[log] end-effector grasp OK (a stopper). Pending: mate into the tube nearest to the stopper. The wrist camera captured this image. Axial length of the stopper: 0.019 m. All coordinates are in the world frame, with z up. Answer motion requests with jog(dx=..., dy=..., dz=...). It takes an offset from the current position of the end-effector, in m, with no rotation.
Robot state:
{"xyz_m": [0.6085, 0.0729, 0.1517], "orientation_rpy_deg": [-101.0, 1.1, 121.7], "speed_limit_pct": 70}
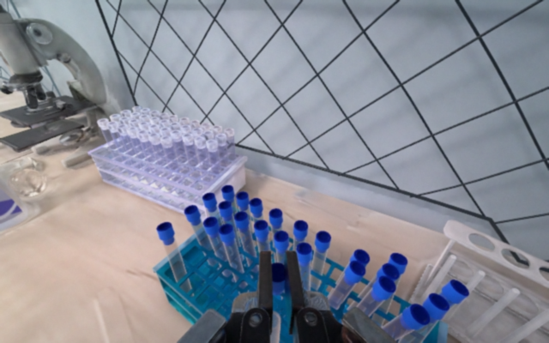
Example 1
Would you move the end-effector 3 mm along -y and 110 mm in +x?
jog(dx=0.1100, dy=-0.0030, dz=0.0000)
